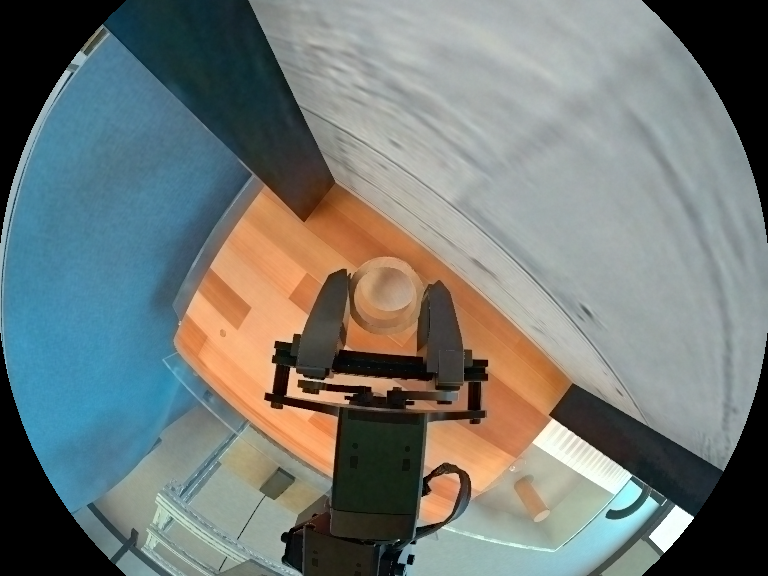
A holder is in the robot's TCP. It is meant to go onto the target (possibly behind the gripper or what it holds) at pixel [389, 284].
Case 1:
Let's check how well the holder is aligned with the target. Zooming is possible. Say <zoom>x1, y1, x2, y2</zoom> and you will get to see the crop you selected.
<zoom>320, 230, 440, 350</zoom>
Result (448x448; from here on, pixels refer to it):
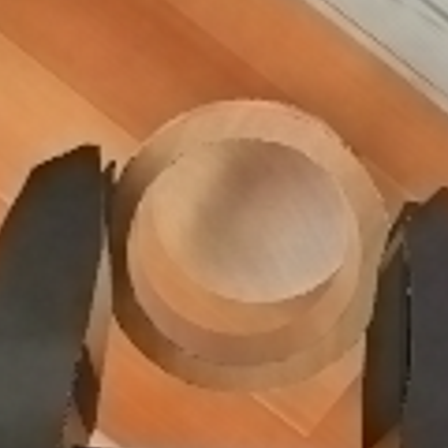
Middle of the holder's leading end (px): x=242, y=233
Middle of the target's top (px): x=259, y=202
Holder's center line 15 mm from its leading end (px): x=244, y=254
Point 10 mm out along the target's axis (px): x=260, y=204
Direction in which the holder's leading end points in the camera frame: [-0.02, -0.18, 0.98]
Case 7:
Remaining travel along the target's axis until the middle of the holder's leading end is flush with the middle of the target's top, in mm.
Unclear when looking along the axis: about 14 to 33 mm. A look from the side would help.
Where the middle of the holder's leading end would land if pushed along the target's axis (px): x=240, y=224
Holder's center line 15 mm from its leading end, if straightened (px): x=243, y=240
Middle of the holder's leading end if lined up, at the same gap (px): x=264, y=207
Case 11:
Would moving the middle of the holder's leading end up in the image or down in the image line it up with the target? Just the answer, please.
Up
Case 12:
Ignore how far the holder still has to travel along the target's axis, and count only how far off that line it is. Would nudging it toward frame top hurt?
No
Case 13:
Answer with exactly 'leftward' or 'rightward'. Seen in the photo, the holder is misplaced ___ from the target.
leftward
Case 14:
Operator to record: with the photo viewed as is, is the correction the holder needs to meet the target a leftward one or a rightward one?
Rightward
